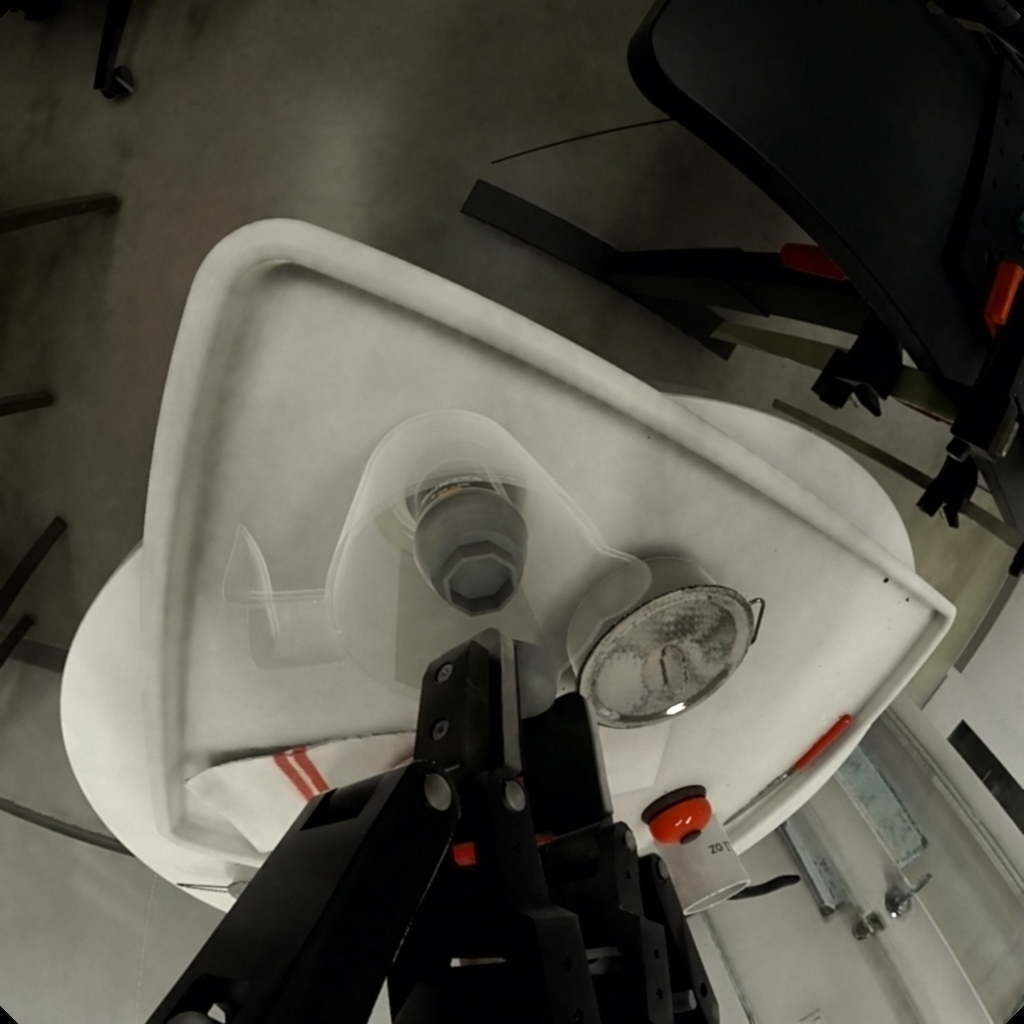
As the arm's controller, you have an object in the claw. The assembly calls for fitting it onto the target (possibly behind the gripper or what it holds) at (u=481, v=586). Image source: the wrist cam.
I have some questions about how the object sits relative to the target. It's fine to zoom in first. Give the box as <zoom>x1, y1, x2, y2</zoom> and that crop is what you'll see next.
<zoom>390, 500, 620, 730</zoom>
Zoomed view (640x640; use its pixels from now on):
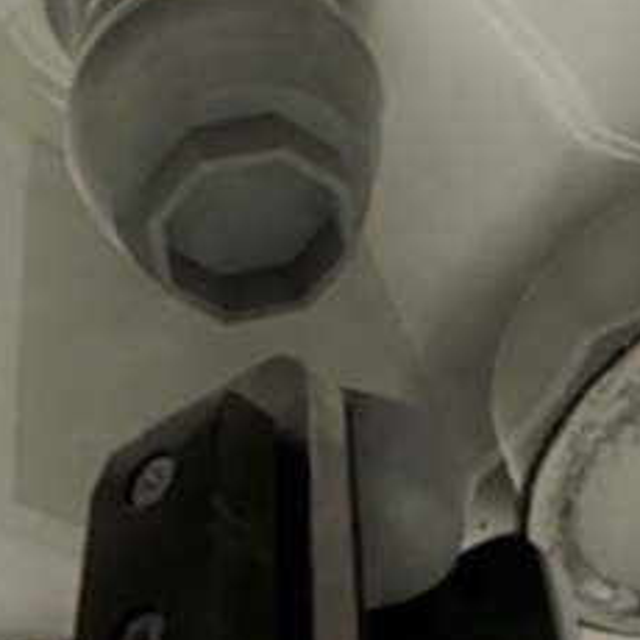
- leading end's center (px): x=326, y=468
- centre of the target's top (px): x=254, y=240
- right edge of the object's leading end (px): x=477, y=471
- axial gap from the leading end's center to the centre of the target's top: 24.7 mm
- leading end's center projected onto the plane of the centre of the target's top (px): x=284, y=313

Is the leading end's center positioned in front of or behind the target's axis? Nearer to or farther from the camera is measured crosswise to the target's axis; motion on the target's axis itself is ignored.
behind

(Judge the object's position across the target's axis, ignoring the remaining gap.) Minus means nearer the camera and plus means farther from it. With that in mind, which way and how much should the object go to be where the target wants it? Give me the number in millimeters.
-11.2 mm

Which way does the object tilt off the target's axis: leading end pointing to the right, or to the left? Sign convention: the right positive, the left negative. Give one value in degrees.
+19

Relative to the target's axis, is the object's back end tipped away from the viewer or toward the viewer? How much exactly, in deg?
11 degrees away

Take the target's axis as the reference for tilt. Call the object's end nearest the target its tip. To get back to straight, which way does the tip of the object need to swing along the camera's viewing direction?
Away from the camera
